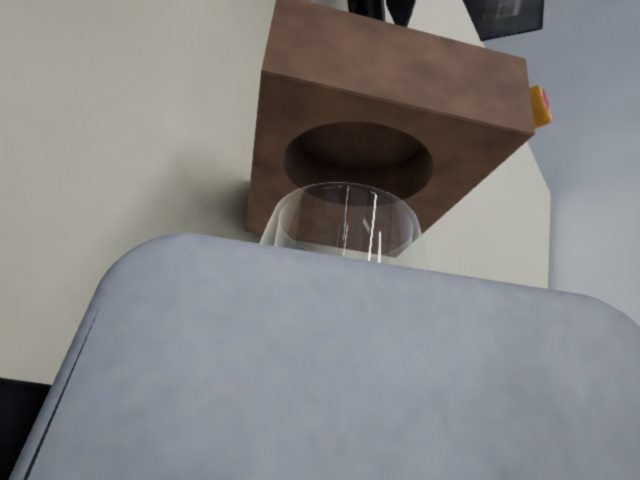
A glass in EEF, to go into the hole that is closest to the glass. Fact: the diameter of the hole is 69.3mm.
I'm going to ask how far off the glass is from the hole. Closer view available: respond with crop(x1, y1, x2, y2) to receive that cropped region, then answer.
crop(160, 0, 530, 370)
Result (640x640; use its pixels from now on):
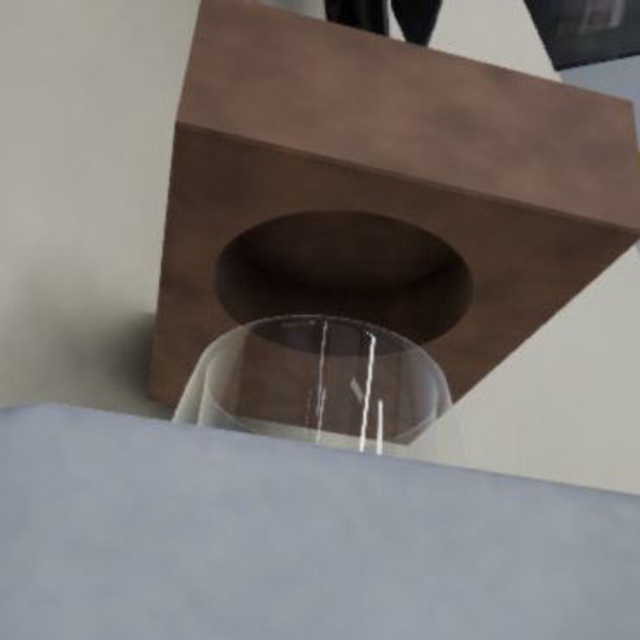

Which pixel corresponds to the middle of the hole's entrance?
[340, 295]

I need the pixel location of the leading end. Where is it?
[320, 390]

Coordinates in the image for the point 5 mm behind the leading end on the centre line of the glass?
[318, 409]

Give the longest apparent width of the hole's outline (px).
261

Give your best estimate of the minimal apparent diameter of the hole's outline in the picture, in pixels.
146

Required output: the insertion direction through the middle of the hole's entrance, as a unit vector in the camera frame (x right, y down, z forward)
[0.10, -0.91, 0.39]

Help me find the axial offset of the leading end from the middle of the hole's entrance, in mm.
35

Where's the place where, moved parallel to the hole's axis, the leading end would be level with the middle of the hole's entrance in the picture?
[331, 264]

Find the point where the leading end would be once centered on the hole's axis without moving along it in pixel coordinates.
[330, 415]

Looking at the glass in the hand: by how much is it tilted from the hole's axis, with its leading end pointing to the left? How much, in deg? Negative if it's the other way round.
-1

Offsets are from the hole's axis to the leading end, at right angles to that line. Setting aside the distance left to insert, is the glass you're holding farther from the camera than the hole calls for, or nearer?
Nearer

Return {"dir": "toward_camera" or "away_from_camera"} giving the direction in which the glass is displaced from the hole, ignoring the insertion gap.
{"dir": "toward_camera"}

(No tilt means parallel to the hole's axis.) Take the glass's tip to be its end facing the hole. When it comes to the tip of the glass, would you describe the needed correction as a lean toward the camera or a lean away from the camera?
Toward

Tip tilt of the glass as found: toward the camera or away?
As found, the tip is tilted 6° away from the camera.
